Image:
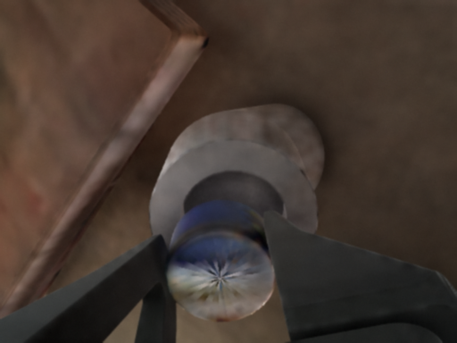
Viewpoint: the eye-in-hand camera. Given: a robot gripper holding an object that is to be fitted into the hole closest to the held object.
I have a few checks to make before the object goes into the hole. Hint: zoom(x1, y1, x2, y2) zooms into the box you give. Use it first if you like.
zoom(120, 100, 360, 340)
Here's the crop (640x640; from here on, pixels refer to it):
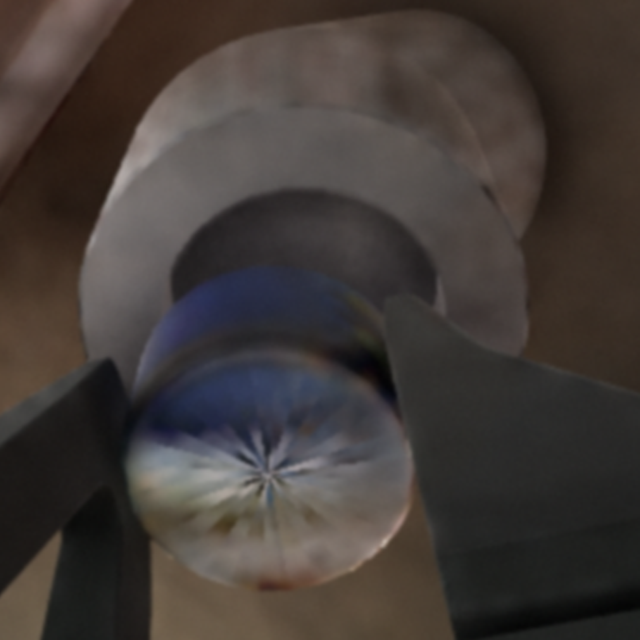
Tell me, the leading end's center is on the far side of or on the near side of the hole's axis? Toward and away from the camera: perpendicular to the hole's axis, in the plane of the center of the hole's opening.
far side
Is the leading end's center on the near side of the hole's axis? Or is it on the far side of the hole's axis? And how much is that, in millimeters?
far side, 7.7 mm
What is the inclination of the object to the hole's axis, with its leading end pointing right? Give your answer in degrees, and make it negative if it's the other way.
0
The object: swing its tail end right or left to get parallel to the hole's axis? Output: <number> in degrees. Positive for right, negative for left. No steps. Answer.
0
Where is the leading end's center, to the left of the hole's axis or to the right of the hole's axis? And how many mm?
left, 2.9 mm
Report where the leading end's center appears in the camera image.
(274, 390)
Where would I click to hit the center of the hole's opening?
(303, 320)
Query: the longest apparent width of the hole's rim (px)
284 px
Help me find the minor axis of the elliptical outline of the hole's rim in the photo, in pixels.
255 px
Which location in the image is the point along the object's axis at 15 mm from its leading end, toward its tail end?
(269, 467)
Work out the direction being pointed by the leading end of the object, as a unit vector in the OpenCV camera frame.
[0.02, -0.35, 0.94]
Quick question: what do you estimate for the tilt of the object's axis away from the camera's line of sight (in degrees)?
30 degrees
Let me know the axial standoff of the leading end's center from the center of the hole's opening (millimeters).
2.0 mm
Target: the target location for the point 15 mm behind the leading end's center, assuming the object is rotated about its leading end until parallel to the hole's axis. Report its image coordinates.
(269, 467)
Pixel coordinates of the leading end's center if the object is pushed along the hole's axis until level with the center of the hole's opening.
(274, 381)
